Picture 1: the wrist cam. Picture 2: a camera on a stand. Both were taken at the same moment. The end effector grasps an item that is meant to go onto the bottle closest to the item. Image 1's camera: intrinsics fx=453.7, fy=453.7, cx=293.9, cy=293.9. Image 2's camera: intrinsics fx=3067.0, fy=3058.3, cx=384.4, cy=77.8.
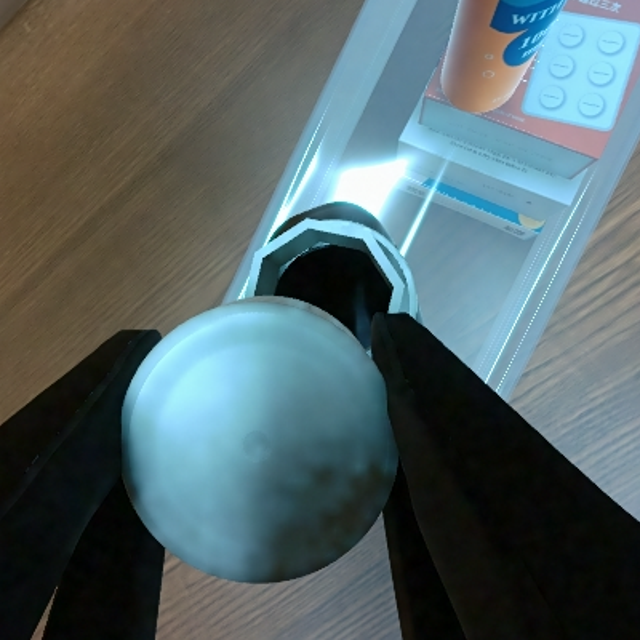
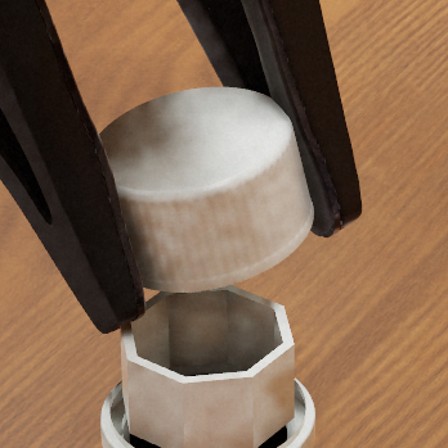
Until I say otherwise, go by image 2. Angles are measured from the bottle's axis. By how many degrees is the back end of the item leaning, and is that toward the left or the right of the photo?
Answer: 11°, toward the left.
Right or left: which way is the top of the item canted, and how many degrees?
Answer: Left, 11 degrees
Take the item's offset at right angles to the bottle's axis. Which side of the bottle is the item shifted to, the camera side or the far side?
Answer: The far side, 15.8 mm.
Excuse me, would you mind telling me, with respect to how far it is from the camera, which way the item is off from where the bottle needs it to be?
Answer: Too far from the camera
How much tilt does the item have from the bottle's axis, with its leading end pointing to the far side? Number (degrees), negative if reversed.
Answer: 0
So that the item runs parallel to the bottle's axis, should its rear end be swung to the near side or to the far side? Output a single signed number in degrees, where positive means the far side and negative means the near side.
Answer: 0
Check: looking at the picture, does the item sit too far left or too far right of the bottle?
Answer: Too far right
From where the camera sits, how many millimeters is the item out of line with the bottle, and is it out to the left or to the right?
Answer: 0.7 mm, to the right
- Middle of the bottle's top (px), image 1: (319, 299)
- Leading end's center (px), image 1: (268, 406)
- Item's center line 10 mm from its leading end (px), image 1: (261, 429)
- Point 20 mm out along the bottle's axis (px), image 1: (294, 291)
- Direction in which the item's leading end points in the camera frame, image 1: [0.02, -0.01, 1.00]
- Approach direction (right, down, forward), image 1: [0.19, 0.05, 0.98]
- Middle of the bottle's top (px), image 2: (206, 332)
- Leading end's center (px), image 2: (210, 231)
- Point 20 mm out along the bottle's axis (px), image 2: (204, 208)
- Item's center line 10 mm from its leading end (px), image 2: (195, 172)
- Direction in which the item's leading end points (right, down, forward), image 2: [0.17, 0.85, 0.50]
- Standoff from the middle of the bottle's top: 6.2 mm
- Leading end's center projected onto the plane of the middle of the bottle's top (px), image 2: (210, 268)
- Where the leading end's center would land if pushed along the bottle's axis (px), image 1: (278, 398)
